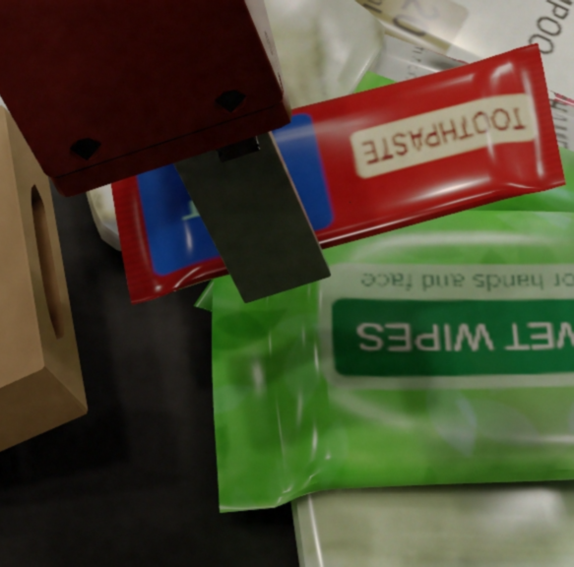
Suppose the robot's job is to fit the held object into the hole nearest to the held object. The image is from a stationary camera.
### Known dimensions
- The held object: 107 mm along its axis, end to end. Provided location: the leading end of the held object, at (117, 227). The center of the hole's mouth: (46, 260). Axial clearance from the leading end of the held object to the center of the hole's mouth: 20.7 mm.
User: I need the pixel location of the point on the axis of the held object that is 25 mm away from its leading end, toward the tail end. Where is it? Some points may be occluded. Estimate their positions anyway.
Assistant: (220, 199)

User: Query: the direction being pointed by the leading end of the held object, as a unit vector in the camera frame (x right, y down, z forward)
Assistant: [-0.96, 0.26, 0.06]

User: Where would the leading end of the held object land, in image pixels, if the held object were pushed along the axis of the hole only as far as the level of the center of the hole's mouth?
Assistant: (39, 263)

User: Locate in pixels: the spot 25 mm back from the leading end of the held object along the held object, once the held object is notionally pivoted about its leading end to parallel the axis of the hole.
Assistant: (212, 184)

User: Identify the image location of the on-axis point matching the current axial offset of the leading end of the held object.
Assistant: (122, 225)

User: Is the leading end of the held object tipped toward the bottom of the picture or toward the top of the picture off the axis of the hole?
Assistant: up

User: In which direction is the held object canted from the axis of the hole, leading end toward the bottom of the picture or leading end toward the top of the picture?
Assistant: up

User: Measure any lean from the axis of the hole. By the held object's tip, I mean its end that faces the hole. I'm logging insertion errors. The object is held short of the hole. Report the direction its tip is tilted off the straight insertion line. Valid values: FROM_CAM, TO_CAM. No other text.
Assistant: TO_CAM

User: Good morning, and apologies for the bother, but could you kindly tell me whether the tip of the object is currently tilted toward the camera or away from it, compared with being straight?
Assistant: Toward

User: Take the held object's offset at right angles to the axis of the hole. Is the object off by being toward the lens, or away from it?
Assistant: Toward the lens, 6 mm.

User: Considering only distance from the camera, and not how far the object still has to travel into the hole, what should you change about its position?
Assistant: Move it farther from the camera
